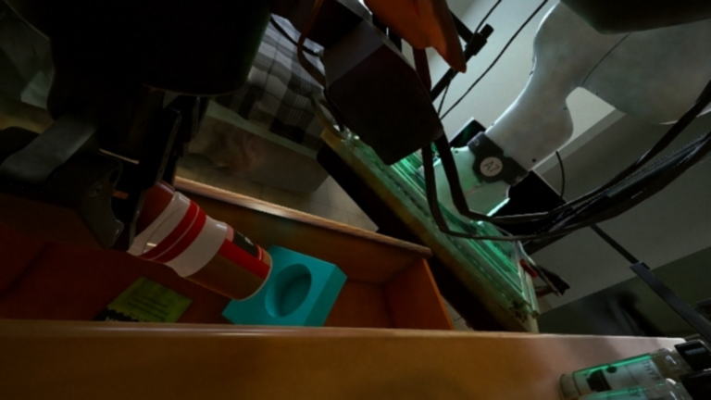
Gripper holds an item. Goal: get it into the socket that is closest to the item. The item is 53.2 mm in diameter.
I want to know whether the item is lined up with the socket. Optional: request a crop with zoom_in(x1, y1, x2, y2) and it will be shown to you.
zoom_in(120, 80, 420, 380)
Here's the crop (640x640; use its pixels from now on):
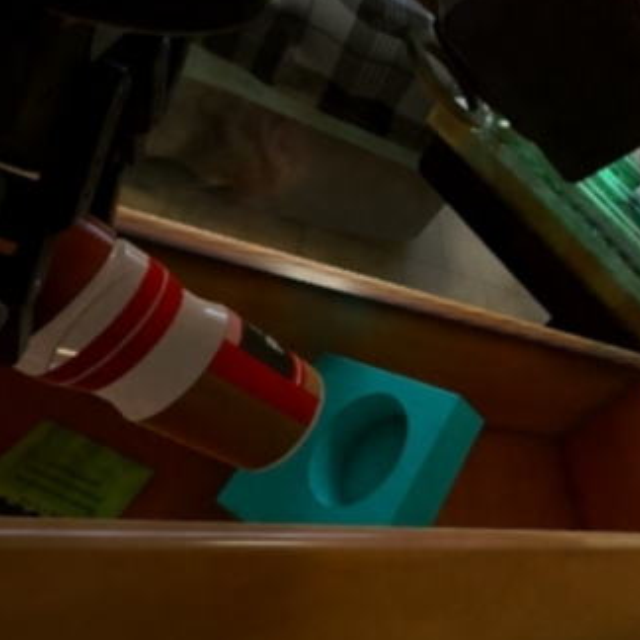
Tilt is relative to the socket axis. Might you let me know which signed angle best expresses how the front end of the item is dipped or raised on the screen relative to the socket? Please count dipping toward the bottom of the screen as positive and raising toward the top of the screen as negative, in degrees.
-3°
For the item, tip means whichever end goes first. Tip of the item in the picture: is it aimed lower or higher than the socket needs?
higher
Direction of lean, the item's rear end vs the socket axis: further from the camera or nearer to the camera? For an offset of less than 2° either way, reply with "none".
none
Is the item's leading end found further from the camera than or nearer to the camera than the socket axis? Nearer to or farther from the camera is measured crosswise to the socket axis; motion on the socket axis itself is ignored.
further
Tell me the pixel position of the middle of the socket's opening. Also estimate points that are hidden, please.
x=357, y=445
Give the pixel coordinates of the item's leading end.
x=282, y=417
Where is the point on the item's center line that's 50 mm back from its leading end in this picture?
x=197, y=370
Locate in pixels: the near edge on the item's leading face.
x=309, y=437
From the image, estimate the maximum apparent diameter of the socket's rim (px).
128 px
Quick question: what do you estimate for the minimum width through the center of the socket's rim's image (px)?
80 px
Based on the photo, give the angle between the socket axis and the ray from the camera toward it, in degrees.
46°
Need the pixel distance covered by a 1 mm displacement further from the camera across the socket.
1.4
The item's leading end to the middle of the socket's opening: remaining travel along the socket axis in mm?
26.9 mm
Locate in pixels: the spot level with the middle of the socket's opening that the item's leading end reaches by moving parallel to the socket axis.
x=317, y=441
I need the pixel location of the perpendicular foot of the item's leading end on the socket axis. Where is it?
x=323, y=421
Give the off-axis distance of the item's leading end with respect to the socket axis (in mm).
28.1 mm
